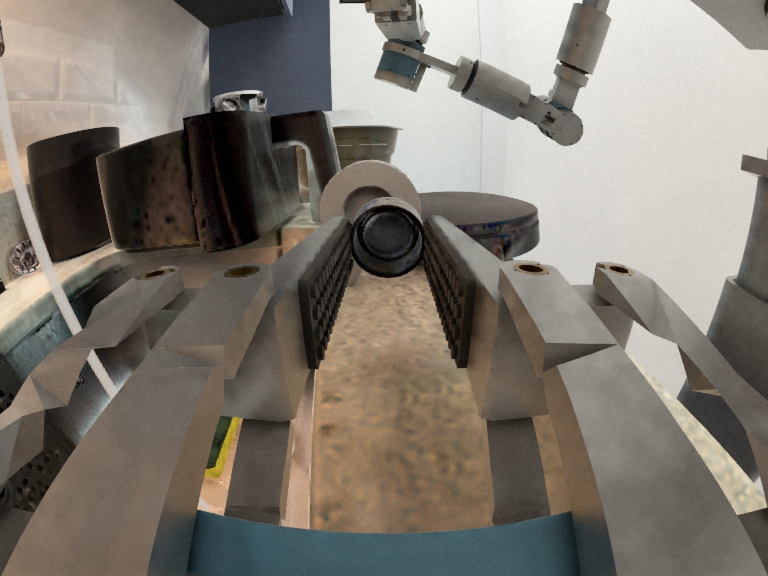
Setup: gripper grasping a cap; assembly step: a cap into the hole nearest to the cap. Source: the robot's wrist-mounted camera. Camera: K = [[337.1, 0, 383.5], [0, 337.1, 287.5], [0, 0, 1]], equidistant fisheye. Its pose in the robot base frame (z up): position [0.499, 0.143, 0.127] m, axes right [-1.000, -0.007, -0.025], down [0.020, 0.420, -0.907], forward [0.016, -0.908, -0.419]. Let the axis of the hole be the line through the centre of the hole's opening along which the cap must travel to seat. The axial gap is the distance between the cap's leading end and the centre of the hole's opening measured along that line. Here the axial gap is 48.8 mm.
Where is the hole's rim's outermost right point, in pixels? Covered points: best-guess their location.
[397, 212]
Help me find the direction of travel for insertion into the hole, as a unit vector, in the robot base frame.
[0.00, -1.00, 0.00]
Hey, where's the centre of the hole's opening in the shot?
[369, 212]
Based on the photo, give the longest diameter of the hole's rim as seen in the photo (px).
56 px
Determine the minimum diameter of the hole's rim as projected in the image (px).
53 px
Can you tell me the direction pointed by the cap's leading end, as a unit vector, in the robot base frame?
[-0.01, -1.00, 0.06]
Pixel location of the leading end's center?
[387, 230]
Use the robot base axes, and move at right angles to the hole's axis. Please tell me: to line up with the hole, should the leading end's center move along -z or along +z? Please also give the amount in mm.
-z, 3 mm
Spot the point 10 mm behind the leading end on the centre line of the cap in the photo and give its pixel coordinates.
[387, 239]
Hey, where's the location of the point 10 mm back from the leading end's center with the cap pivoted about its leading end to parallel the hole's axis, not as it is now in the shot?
[387, 237]
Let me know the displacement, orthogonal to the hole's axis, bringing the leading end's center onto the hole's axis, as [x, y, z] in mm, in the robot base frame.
[9.9, 0.0, -2.5]
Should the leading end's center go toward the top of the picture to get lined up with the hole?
no
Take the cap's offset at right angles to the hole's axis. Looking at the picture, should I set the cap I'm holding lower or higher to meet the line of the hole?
lower
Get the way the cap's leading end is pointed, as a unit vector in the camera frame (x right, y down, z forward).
[0.01, -0.48, 0.88]
